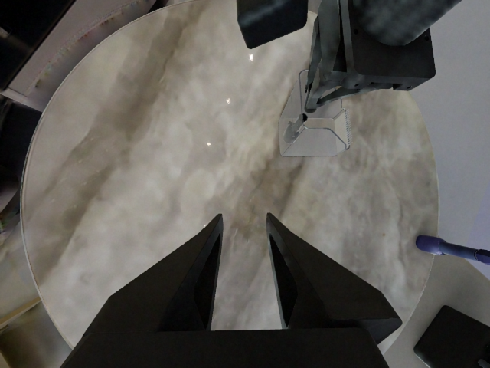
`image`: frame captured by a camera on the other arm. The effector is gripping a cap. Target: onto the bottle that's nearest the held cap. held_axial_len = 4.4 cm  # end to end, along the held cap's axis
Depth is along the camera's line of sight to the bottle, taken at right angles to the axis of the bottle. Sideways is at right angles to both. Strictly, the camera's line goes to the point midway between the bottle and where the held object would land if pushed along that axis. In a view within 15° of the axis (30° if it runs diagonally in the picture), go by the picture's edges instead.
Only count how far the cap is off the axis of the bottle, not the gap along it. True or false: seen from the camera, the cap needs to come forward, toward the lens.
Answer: True
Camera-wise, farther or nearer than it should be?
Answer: Farther
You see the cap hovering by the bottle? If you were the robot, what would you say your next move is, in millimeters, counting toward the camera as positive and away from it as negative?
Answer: +3.3 mm
